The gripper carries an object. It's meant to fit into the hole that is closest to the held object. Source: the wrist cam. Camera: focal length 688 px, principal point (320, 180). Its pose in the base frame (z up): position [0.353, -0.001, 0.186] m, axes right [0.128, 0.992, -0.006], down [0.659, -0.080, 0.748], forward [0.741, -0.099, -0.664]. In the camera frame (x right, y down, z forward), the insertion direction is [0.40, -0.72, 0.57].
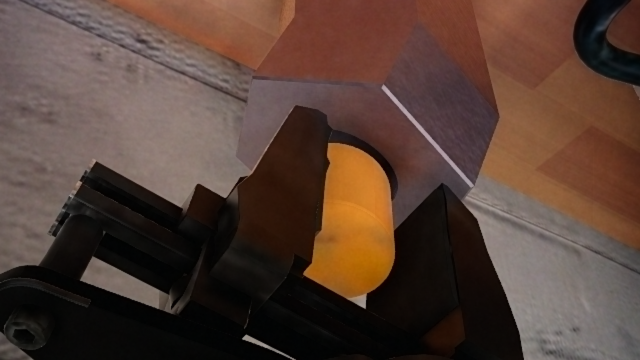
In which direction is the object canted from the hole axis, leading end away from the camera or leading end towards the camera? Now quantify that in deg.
away, 24 deg
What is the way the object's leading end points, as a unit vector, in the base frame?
[0.27, 0.00, -0.96]
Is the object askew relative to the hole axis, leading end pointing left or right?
left
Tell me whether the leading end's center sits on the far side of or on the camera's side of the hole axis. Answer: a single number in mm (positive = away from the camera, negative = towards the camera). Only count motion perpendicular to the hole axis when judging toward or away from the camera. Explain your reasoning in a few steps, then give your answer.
Leading end at (333, 189), hole at (343, 170)
Gap along the axis ≈ 6.1 mm
Pushed straight in, it lands at (342, 171)
Its miss has a component of 0.9 px away from the camera
Scale that way ≈ 2.44 px/mm
Offset = 0.9 / 2.44 = 0.4 mm
Answer: +0.4
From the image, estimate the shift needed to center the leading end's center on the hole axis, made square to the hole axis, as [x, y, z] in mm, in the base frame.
[-0.3, 0.2, 0.1]
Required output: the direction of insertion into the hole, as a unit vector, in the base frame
[0.00, 0.39, -0.92]
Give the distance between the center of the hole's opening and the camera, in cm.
16.7 cm
